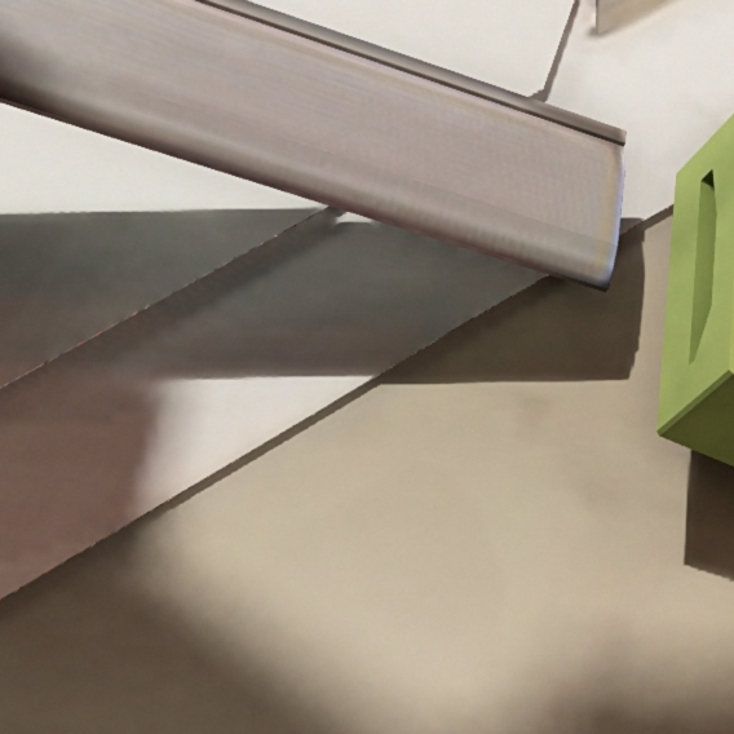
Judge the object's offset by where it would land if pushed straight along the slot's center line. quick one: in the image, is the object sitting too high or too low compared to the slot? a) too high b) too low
a
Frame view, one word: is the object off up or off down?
up
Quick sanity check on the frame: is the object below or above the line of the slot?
Above
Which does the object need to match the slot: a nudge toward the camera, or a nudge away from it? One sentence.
It needs a nudge toward the camera.
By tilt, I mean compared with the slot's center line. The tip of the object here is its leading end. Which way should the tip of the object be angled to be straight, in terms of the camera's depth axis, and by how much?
Away from the camera, 7°
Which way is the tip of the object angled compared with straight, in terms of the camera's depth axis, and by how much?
Toward the camera, 7°
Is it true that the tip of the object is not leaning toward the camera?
No
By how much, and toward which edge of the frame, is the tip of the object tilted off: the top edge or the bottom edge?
6° toward the top edge
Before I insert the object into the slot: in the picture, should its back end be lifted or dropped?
Lifted
